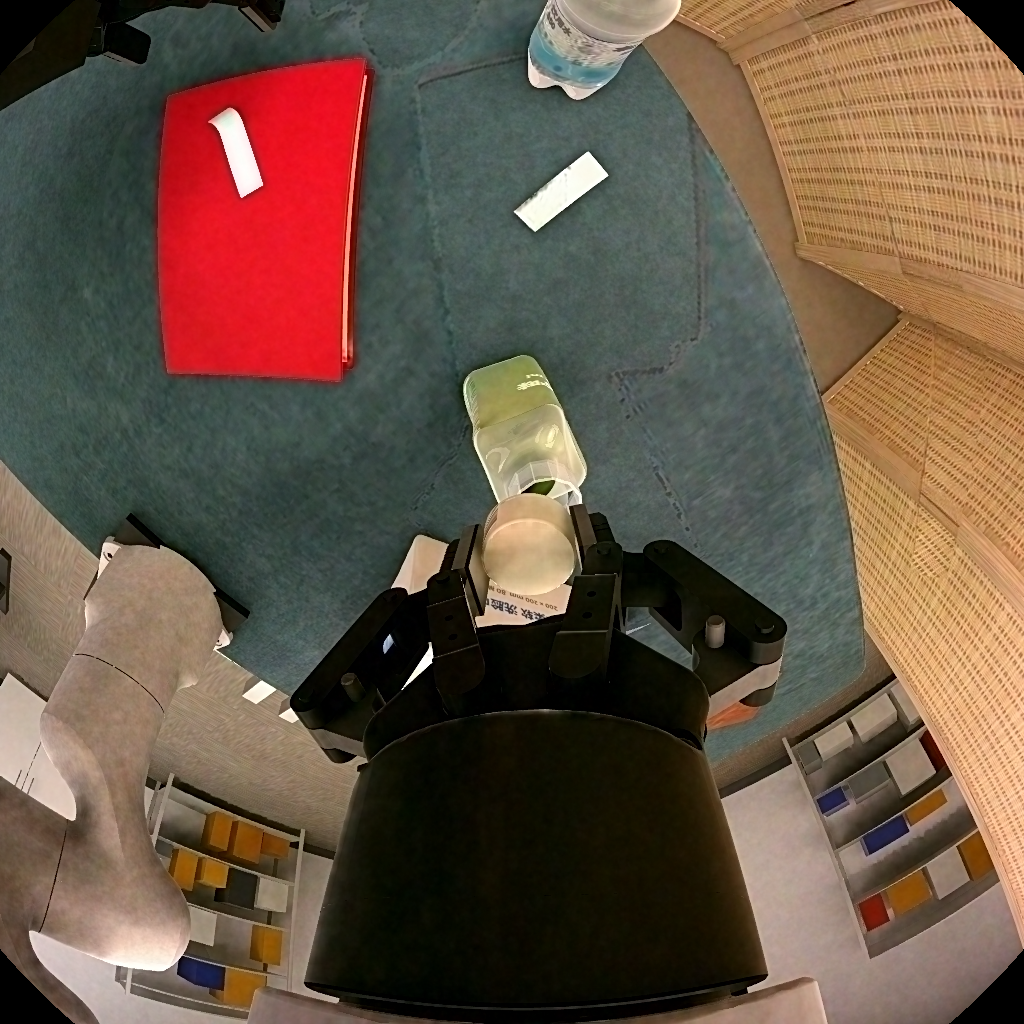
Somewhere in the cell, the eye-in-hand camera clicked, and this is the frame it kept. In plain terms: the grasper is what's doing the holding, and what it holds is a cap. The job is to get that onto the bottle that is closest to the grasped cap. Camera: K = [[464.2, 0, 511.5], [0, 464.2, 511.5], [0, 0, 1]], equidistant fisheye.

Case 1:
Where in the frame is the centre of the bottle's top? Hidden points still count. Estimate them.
(547, 508)
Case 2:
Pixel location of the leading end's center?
(529, 533)
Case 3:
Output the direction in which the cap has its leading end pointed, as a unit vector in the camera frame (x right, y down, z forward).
[0.04, -0.49, 0.87]
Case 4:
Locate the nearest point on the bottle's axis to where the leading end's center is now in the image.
(551, 526)
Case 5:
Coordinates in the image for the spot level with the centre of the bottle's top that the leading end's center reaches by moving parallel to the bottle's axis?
(525, 514)
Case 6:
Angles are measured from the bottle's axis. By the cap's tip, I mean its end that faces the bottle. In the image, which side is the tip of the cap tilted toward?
Right
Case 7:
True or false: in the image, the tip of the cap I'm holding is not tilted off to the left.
True
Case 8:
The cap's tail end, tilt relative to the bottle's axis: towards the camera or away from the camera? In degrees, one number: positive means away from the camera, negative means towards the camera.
-7
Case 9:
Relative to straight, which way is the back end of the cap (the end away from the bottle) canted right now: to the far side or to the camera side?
Camera side
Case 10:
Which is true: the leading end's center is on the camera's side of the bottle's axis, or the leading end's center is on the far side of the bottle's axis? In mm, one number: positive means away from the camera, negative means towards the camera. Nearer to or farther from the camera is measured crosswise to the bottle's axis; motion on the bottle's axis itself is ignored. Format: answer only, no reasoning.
0.7
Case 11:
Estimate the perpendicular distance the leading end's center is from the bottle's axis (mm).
10.0 mm
